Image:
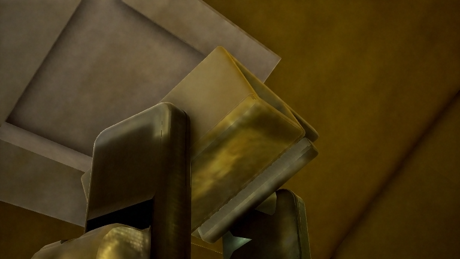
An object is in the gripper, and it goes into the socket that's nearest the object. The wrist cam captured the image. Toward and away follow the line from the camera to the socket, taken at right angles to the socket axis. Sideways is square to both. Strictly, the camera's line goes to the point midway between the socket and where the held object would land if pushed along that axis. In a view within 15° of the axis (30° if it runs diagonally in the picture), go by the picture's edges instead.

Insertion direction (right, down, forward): [-0.43, -0.46, 0.78]
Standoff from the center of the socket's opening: 0.0243 m

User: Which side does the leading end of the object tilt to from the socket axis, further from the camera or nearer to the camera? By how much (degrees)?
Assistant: Nearer, 9 degrees

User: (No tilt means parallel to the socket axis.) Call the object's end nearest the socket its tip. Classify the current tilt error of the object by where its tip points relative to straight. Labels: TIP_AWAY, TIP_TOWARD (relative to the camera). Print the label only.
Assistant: TIP_TOWARD
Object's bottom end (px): (205, 150)

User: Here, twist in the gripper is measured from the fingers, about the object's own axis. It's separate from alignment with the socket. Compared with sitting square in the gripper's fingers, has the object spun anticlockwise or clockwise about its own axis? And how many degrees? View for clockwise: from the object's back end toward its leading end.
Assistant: Anticlockwise, 1 degree

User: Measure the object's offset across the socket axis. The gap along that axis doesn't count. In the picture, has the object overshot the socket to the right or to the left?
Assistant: It has overshot to the right.

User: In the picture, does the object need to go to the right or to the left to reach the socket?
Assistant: It needs to go to the left.
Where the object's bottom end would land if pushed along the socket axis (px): (171, 106)

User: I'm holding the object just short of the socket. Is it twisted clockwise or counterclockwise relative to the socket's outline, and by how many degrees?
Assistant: Clockwise, 7 degrees.

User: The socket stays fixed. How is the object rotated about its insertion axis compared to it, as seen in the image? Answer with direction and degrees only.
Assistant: clockwise 7 degrees
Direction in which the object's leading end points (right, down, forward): [-0.38, -0.63, 0.67]

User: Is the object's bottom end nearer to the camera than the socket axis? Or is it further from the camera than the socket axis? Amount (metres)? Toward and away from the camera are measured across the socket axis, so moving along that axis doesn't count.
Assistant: Further, 0.0112 m
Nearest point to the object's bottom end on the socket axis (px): (146, 145)
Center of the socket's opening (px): (117, 99)

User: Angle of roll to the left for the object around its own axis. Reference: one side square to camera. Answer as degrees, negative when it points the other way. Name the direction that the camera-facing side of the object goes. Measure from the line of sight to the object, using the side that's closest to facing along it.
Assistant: 21

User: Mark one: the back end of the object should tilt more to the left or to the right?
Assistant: right

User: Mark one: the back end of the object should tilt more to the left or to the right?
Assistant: right
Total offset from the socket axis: 0.0153 m
